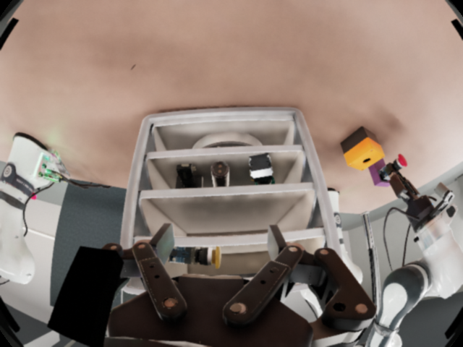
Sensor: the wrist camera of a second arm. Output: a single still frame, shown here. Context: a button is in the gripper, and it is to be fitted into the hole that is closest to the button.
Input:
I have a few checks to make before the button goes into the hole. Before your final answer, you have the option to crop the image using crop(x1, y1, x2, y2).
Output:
crop(360, 120, 460, 220)
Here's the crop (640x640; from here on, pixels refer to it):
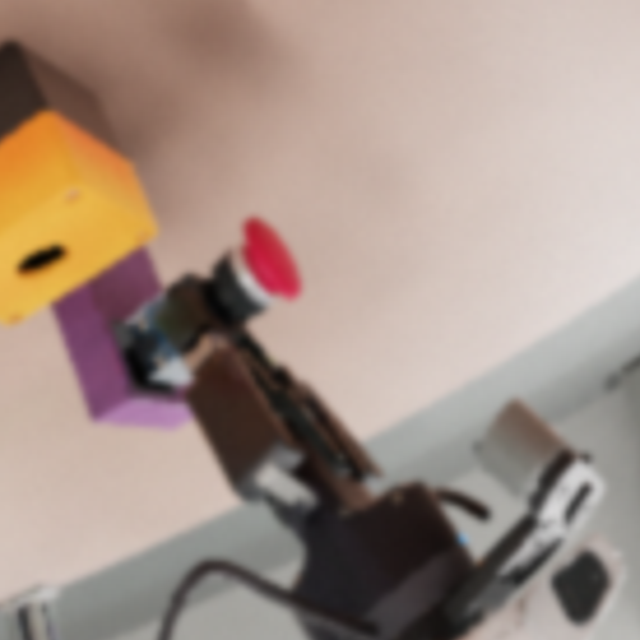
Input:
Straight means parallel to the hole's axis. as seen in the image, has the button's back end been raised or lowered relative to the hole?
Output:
it's been raised.
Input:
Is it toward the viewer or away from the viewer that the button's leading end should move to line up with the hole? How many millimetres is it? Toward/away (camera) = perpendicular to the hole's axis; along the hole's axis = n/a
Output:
Can't tell exactly from this view: somewhere between 19.0 mm toward and 3.0 mm away. I'd look again from closer, or from another side.
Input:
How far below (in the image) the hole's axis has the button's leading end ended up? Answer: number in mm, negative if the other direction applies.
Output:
+1.5
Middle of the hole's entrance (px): [144, 358]
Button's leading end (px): [151, 357]
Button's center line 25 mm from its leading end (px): [191, 325]
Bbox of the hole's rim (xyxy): [112, 323, 173, 391]
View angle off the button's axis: 67°
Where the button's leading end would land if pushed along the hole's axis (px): [148, 359]
